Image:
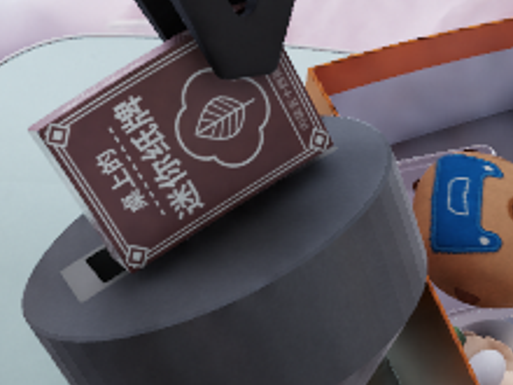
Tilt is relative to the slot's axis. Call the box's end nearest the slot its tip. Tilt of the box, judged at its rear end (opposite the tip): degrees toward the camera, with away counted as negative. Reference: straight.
-3.9°
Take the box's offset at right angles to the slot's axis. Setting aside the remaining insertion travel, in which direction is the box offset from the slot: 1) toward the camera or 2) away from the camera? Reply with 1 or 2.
1
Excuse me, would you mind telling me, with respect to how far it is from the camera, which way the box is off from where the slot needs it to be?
Too near the camera
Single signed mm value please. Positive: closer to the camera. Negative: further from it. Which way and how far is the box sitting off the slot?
11
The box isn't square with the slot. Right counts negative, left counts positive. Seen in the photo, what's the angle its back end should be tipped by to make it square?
-2.6°
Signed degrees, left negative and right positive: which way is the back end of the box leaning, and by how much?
-2.6°
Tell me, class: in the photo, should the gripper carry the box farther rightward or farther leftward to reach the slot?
It should carry it farther leftward.
